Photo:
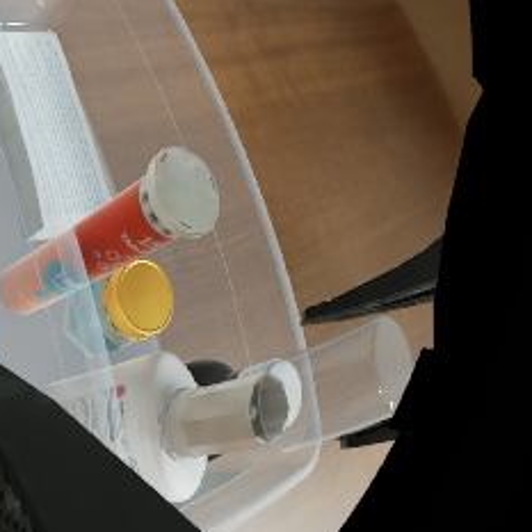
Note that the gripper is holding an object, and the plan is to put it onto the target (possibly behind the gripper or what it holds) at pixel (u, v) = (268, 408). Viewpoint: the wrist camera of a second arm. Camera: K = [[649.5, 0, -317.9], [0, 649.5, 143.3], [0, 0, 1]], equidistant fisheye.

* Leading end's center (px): [284, 406]
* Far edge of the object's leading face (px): [307, 401]
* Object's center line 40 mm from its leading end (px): [378, 369]
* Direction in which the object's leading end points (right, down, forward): [-0.08, 0.51, 0.85]
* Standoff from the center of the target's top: 6 mm
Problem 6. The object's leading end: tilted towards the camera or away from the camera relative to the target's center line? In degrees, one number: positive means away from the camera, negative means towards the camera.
-3
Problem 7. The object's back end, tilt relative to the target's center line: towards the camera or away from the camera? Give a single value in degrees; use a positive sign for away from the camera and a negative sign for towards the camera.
3
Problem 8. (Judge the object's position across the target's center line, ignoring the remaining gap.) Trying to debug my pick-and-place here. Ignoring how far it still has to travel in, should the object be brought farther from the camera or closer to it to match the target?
Closer
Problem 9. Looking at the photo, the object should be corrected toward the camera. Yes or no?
Yes
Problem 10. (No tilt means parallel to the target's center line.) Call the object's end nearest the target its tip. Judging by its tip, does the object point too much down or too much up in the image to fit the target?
down
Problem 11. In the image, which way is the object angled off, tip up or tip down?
Tip down
